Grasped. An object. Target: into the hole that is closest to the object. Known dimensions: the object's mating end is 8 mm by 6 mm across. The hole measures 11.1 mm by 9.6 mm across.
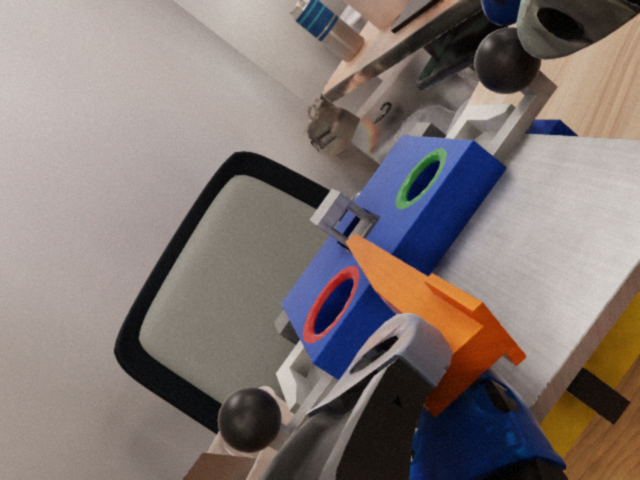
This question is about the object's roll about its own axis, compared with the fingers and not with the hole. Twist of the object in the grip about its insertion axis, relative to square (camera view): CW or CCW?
CW

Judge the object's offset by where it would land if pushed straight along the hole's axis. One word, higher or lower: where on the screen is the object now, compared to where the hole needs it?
lower

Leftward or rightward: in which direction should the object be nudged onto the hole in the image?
Rightward

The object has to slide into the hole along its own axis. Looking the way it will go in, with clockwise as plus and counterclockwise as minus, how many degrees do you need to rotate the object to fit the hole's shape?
-13°

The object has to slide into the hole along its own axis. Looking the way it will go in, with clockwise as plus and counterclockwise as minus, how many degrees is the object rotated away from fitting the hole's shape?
+13°

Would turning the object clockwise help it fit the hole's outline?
No.
